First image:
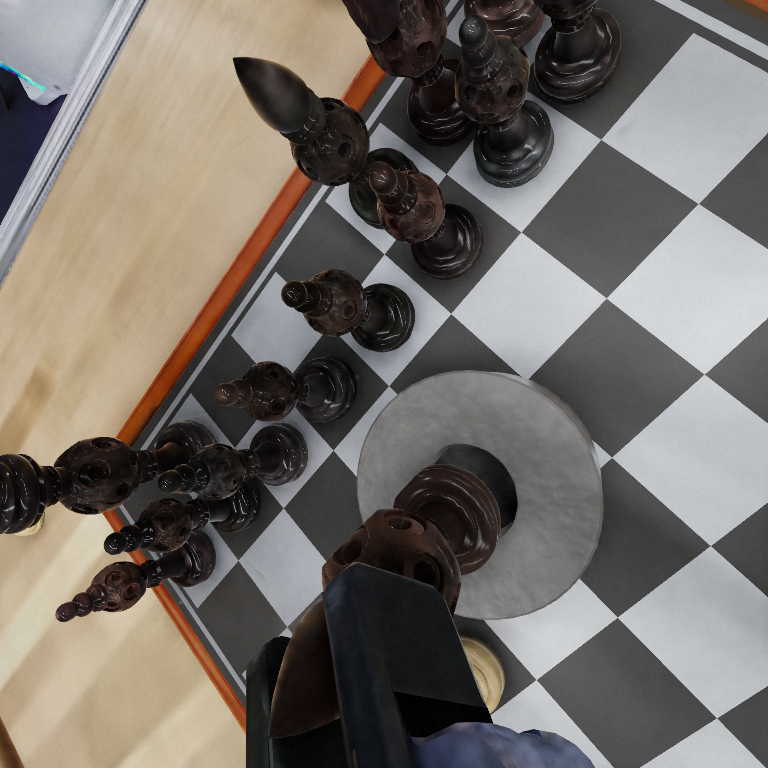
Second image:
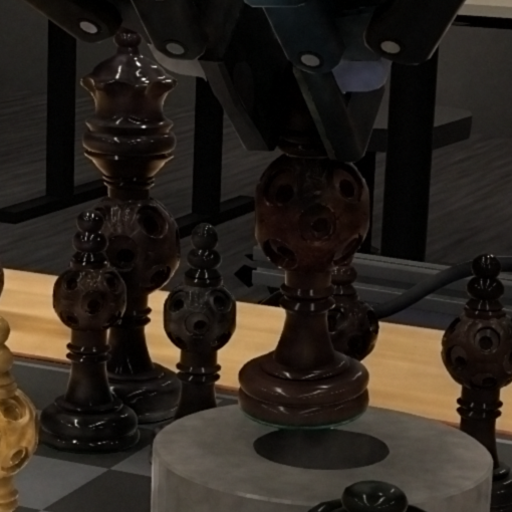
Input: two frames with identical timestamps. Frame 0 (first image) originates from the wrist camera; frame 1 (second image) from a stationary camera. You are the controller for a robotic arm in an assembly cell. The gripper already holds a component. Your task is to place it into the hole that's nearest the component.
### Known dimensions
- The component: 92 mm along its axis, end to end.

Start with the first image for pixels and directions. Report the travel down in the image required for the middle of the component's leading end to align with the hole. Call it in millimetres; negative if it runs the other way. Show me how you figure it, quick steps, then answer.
Leading end at [450, 514], hole at [466, 494]
Gap along the axis ≈ 9.2 mm
Pushed straight in, it lands at [458, 507]
Its miss has a component of 13.5 px down in the image
Scale that way ≈ 3.12 px/mm
Offset = 13.5 / 3.12 = 4.3 mm
Final answer: -4.3
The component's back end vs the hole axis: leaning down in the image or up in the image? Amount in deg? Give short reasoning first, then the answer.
Leading end at [450, 514]
50 mm back along its center line: [391, 587]
If it were straight, that would be at [382, 578]
The difference has a component of 7.7 px down in the image
At about 4.86 px/mm, that's 7.7 / 4.86 = 1.6 mm
Its back end leans asin(1.6 / 50) = 2° that way, so its leading end points up in the image
Final answer: down, 2 deg
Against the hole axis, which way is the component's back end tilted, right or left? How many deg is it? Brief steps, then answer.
Leading end at [450, 514]
50 mm back along its center line: [391, 587]
If it were straight, that would be at [382, 578]
The difference has a component of 8.9 px right
At about 4.56 px/mm, that's 8.9 / 4.56 = 2.0 mm
Its back end leans asin(2.0 / 50) = 2° that way, so its leading end points left
Final answer: right, 2 deg
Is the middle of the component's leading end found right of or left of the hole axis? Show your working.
Leading end at [450, 514], hole at [466, 494]
Gap along the axis ≈ 9.2 mm
Pushed straight in, it lands at [458, 507]
Its miss has a component of 8.2 px left
Scale that way ≈ 3.09 px/mm
Offset = 8.2 / 3.09 = 2.7 mm
Final answer: left
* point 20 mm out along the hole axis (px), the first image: [448, 510]
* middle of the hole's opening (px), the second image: [321, 447]
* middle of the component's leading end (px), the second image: [302, 408]
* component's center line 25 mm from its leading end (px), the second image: [305, 305]
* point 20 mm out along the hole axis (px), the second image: [326, 365]
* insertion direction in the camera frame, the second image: [-0.03, 0.97, 0.24]
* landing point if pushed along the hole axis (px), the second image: [300, 445]
